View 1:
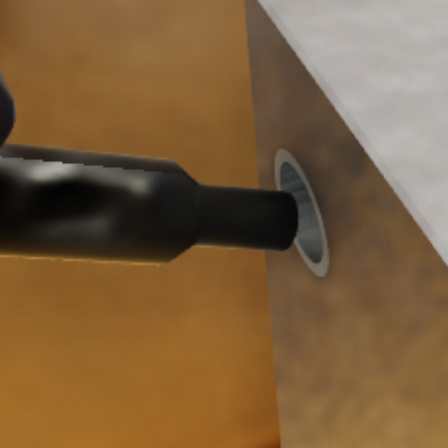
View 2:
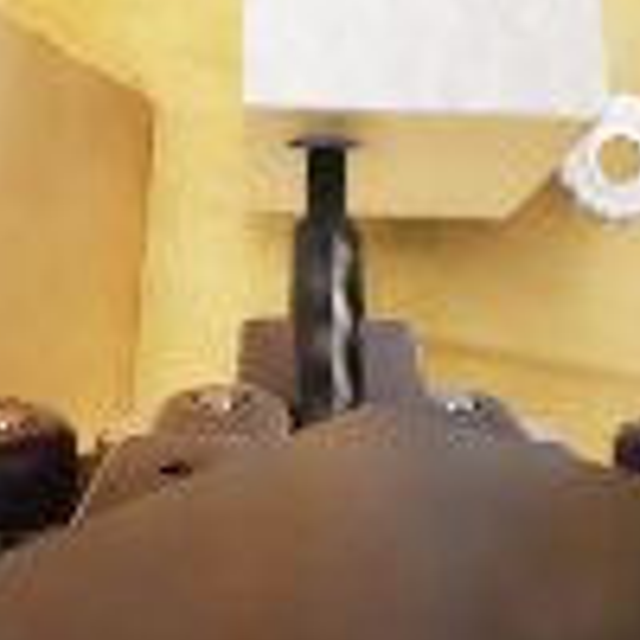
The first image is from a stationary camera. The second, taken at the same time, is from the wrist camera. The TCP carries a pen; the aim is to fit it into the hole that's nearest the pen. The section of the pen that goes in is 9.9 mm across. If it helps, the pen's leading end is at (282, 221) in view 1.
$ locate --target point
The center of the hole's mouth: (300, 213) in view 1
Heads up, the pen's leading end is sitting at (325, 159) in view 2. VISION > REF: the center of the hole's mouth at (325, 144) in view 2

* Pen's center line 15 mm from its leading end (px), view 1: (144, 210)
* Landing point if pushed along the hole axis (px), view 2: (325, 144)
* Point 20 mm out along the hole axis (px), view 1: (107, 277)
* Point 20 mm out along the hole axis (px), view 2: (326, 295)
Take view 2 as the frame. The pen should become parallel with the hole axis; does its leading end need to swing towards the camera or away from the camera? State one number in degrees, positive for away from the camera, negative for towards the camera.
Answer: -27
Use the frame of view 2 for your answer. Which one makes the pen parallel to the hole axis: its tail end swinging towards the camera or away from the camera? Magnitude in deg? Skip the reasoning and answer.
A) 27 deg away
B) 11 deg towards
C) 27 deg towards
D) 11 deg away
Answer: A
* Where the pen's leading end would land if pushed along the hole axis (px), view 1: (301, 215)
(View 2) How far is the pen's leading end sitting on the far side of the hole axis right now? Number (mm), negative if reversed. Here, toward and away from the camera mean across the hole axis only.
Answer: +0.3
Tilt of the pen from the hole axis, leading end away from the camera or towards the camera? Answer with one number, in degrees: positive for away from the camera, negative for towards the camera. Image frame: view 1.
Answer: +19
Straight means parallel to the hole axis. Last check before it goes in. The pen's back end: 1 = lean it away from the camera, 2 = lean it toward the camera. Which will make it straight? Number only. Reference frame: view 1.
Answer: 1
